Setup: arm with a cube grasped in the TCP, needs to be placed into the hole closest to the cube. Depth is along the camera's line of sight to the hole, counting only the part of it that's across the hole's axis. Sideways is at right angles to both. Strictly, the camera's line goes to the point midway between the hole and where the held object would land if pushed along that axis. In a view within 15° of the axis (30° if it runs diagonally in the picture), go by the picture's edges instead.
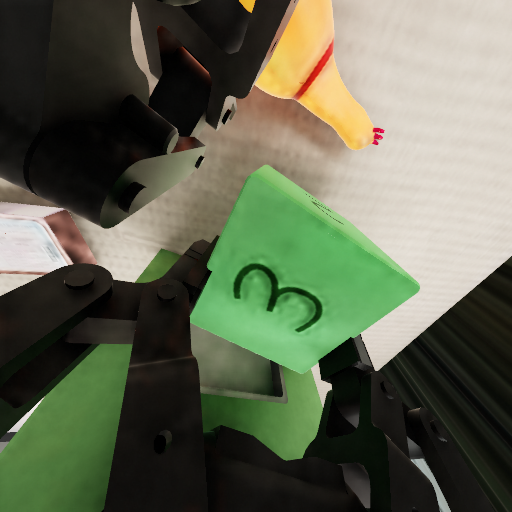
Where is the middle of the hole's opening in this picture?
(232, 332)

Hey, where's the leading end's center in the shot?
(253, 301)

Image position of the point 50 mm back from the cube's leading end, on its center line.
(300, 246)

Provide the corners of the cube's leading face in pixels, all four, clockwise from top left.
(221, 252), (292, 291), (301, 376), (181, 321)

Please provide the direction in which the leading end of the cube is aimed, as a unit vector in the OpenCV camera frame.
[-0.51, 0.72, 0.47]

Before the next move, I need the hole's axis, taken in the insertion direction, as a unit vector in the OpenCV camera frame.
[-0.46, 0.76, 0.46]

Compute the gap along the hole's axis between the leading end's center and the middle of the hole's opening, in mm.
30.0 mm

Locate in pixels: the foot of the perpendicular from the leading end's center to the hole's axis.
(250, 306)

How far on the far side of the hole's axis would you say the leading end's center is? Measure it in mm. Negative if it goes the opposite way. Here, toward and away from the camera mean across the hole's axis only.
5.7

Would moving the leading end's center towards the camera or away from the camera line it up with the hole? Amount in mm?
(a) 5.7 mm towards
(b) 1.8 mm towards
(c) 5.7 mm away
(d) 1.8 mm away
a

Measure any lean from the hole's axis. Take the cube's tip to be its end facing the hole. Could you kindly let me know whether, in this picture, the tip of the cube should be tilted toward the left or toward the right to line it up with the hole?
The tip should be tilted toward the right.

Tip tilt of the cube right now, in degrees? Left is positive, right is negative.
+4°

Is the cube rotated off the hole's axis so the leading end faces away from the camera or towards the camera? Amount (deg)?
Away, 1°

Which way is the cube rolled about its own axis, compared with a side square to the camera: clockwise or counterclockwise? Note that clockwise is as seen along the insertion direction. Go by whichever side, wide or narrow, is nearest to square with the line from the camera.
Counterclockwise

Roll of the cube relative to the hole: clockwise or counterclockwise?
Clockwise

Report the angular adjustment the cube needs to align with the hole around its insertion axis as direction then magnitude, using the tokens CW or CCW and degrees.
CCW 10
